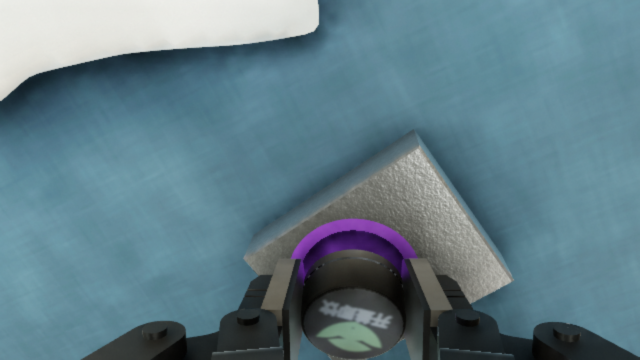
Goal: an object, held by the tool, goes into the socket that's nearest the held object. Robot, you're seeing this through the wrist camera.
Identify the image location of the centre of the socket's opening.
(354, 278)
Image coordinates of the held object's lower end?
(353, 288)
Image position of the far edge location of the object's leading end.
(352, 323)
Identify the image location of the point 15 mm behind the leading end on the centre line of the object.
(353, 325)
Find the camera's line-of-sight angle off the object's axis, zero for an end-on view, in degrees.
43 degrees
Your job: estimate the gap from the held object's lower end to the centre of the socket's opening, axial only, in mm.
5.1 mm
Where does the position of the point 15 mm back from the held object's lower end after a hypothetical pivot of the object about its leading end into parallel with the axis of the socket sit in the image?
(352, 318)
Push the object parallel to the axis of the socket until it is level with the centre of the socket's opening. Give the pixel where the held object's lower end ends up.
(353, 278)
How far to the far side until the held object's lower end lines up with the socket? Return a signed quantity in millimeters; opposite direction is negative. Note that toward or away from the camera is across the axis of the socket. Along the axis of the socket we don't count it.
0.0
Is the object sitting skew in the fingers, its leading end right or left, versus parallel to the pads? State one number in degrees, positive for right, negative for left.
1
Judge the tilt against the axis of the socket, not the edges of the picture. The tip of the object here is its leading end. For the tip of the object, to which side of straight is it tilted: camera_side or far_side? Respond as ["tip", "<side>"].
["tip", "camera_side"]
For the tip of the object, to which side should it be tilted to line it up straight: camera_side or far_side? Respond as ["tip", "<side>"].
["tip", "far_side"]
